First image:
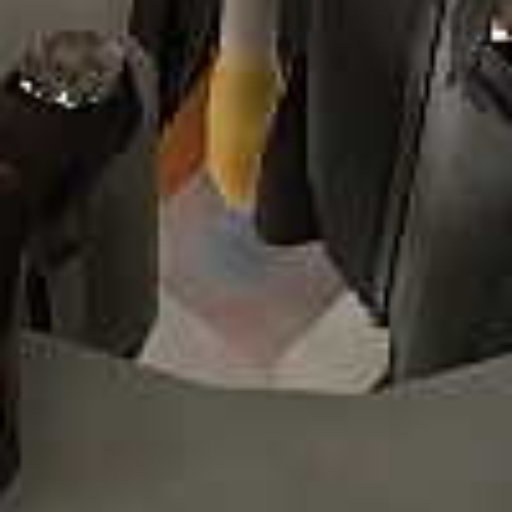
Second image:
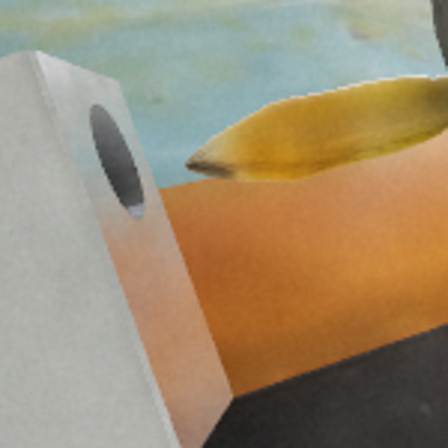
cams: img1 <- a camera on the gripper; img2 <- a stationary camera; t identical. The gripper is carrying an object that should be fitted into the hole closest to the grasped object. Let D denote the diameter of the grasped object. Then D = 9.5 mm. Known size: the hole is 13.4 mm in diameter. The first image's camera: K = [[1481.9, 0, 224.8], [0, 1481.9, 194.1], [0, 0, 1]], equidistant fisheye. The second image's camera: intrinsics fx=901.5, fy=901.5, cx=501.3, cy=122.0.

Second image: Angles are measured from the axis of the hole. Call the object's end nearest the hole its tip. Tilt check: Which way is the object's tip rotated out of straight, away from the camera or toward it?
The tip is rotated 4° toward the camera.
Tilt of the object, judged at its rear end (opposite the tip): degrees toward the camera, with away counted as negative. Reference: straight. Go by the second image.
-4°
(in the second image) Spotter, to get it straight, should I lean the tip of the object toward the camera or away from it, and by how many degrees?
Away from the camera, 4°
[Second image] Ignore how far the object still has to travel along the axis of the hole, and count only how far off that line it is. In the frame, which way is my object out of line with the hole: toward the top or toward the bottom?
bottom
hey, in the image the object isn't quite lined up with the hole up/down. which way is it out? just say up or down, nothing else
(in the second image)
down
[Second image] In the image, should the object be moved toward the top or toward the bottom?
Top
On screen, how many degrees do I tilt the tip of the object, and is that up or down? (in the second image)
7°, down
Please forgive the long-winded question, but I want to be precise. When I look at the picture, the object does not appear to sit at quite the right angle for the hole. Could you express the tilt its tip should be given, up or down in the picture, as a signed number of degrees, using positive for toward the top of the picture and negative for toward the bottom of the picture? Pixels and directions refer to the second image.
-7°
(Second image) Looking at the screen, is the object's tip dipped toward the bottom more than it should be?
No
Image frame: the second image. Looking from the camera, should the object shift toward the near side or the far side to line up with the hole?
Near side
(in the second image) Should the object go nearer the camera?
Yes
